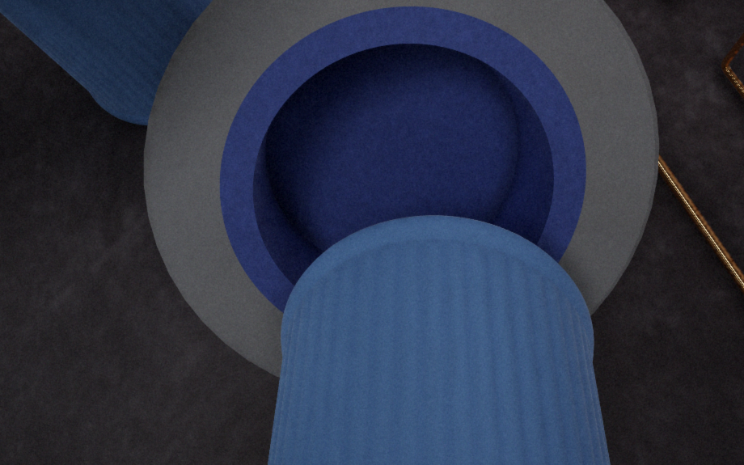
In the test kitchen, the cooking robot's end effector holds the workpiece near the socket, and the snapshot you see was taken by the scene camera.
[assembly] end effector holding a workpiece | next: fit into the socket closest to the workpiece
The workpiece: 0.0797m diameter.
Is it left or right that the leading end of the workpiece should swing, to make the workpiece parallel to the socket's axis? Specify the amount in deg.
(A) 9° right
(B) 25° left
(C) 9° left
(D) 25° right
C
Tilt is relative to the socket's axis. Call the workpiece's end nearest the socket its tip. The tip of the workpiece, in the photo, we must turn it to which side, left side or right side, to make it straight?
left
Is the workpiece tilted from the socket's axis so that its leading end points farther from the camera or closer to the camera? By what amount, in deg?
2° closer
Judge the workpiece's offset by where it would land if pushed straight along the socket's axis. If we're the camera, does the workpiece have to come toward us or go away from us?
toward us
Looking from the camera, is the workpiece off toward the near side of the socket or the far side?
Far side
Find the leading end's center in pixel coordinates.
[433, 348]
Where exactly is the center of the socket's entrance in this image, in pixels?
[404, 197]
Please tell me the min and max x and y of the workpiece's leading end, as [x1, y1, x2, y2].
[283, 213, 591, 456]
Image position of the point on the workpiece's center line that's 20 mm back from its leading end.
[433, 404]
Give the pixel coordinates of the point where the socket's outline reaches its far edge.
[436, 320]
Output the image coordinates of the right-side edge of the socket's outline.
[552, 157]
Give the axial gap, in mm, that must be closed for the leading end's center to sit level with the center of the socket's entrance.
22.2 mm
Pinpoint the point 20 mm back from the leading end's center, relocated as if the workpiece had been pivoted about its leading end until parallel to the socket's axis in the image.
[446, 399]
